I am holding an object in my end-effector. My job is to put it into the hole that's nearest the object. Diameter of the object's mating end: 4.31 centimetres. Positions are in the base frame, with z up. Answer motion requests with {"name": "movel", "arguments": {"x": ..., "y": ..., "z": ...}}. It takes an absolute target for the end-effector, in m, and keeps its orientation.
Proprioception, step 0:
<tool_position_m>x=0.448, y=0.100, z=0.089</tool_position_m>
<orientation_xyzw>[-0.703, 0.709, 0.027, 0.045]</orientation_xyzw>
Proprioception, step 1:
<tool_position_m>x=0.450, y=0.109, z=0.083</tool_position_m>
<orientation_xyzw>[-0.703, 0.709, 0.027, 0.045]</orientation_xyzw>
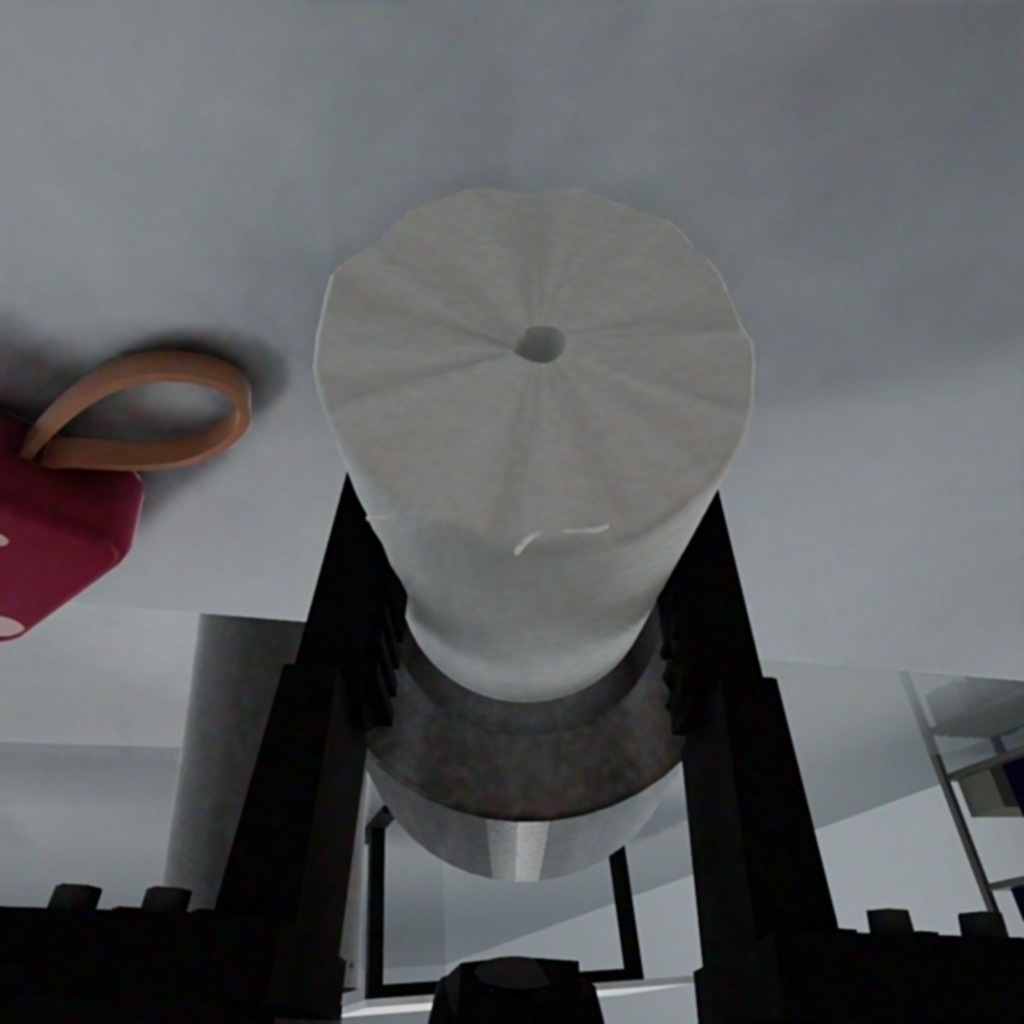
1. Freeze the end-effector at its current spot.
{"name": "movel", "arguments": {"x": 0.450, "y": 0.109, "z": 0.083}}
